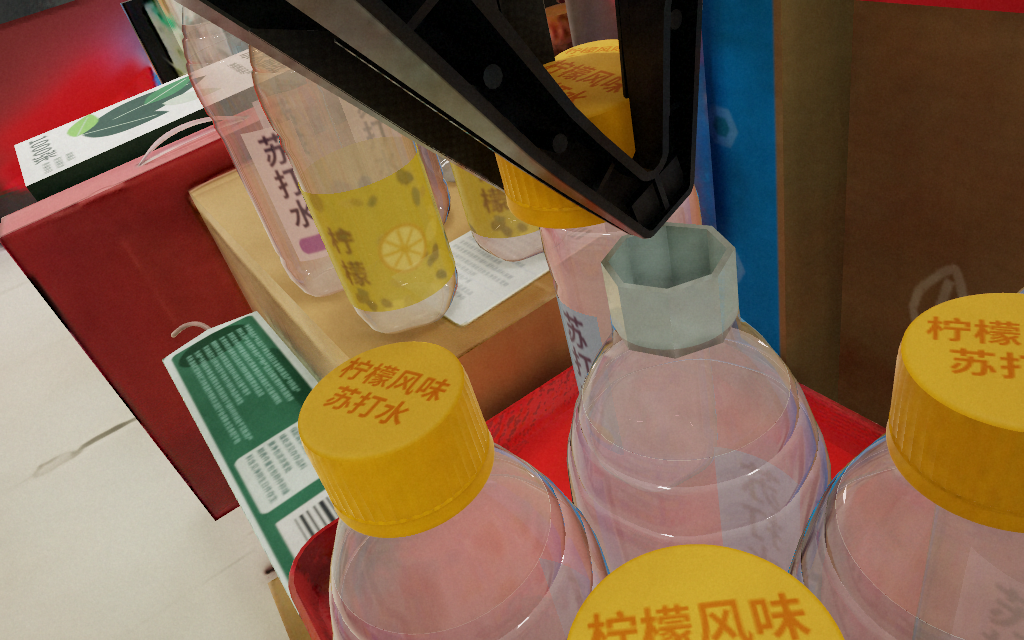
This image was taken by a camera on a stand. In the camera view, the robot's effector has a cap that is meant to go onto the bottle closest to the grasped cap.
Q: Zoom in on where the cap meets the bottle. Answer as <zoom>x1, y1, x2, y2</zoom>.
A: <zoom>350, 0, 780, 430</zoom>
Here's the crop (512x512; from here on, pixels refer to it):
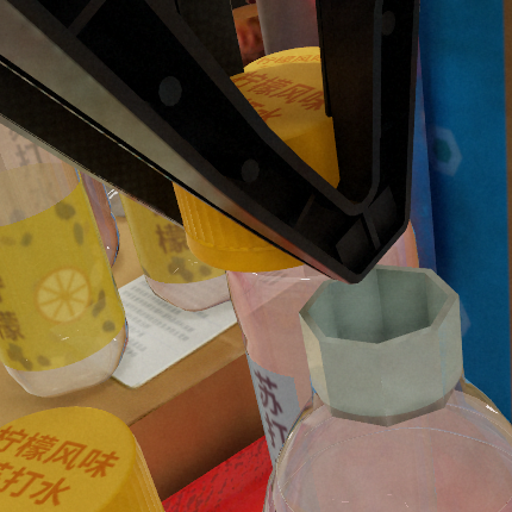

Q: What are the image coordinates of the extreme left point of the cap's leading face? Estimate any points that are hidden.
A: [187, 237]

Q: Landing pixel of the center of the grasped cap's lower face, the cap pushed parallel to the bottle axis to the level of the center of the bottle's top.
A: [303, 315]

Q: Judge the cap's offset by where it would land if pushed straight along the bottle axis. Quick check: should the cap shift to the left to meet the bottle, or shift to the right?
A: It should shift to the right.

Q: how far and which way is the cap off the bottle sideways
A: 12.3 mm left

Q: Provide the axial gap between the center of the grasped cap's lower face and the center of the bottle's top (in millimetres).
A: 18.4

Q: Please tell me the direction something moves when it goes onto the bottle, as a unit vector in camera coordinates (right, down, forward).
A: [0.23, 0.79, 0.57]

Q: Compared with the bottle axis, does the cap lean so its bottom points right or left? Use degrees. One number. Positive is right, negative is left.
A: +1

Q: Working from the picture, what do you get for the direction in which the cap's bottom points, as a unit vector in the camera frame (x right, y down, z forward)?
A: [0.25, 0.77, 0.59]

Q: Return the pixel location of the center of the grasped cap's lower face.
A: [284, 217]

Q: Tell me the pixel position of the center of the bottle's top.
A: [376, 304]

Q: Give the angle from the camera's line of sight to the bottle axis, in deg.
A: 58
